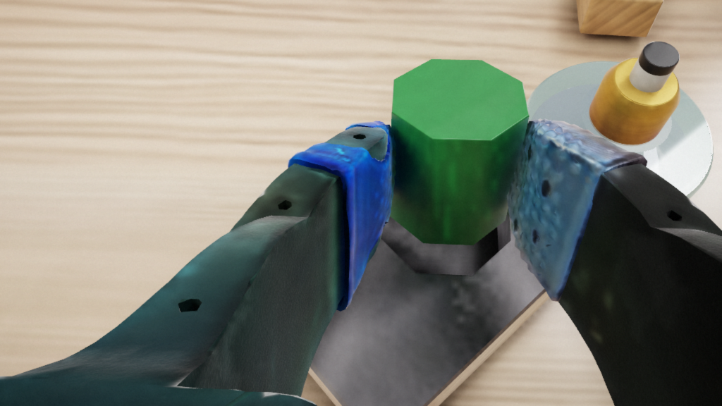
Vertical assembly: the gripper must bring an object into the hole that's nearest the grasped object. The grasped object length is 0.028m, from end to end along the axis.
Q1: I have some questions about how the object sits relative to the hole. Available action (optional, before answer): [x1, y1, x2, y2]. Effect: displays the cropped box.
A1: [310, 0, 600, 290]
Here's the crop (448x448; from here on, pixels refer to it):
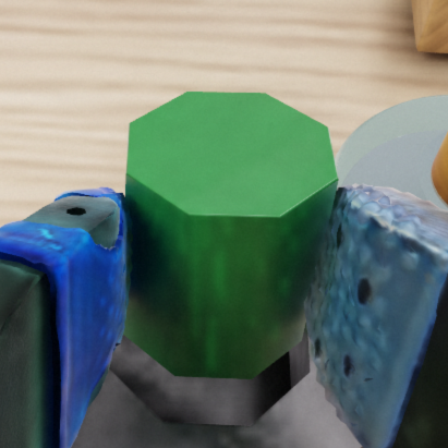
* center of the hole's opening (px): (206, 330)
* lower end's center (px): (210, 312)
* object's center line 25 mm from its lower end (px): (227, 168)
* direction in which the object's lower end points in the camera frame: [0.03, 0.68, 0.73]
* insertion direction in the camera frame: [0.04, 0.47, 0.88]
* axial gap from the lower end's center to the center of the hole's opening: 5.3 mm
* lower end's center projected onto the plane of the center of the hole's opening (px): (207, 329)

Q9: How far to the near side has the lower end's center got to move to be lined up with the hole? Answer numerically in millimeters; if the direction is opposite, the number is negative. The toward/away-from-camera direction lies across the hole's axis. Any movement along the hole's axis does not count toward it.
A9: 0.1

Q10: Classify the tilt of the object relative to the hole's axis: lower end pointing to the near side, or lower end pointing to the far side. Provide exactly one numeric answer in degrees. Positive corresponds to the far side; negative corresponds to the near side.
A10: -15

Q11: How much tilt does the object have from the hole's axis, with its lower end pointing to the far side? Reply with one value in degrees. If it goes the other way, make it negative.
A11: -15
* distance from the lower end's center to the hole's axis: 0.2 mm
